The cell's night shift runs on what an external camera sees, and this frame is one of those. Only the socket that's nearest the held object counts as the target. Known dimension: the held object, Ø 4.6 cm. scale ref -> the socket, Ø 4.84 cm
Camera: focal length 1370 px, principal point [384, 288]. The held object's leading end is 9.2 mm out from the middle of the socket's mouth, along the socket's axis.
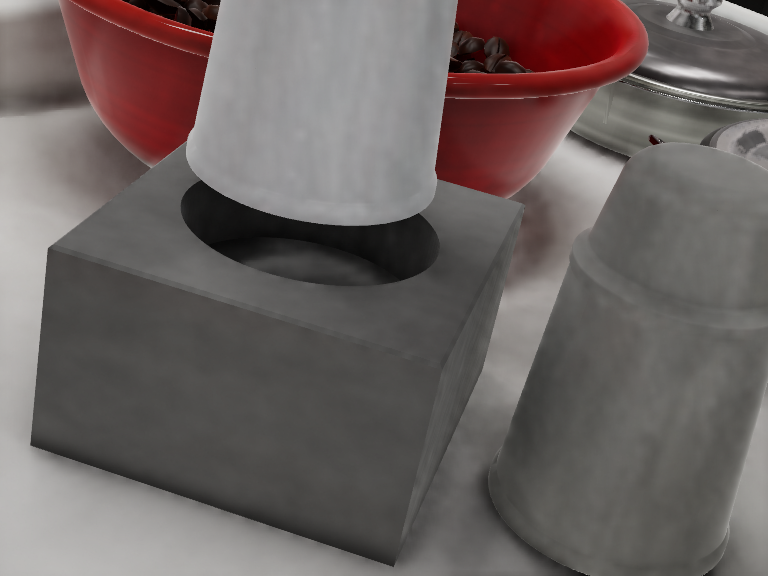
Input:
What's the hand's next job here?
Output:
Shift the held object 2 mm right and 2 mm to the near side. Then slide it straight in.
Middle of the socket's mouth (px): [311, 222]
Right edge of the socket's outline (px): [439, 246]
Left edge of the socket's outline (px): [182, 198]
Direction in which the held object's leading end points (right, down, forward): [-0.18, 0.87, 0.45]
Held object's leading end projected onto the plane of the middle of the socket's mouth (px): [303, 215]
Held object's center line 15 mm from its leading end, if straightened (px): [325, 94]
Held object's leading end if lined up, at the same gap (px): [320, 177]
